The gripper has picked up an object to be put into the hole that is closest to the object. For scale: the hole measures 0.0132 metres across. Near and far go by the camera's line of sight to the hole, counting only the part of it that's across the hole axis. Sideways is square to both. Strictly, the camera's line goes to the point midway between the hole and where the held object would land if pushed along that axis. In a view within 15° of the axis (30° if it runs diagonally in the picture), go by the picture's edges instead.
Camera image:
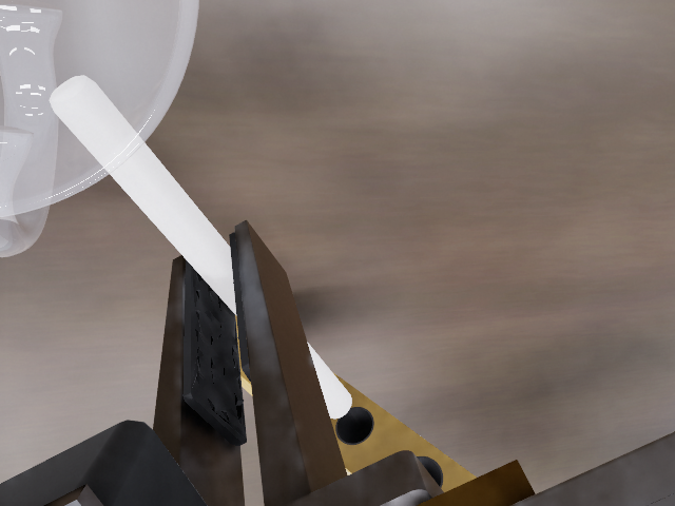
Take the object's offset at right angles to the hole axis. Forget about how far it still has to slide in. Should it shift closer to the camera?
Yes

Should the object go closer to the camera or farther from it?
Closer

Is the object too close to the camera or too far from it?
Too far

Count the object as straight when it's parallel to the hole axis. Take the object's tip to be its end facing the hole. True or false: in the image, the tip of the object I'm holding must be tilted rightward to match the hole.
False

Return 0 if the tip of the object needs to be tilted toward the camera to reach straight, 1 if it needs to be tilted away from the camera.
1

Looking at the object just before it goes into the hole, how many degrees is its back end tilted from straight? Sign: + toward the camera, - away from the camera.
-7°

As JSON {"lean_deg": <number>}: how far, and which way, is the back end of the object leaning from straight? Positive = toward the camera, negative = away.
{"lean_deg": -7}

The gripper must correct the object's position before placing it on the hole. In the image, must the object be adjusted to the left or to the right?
To the right
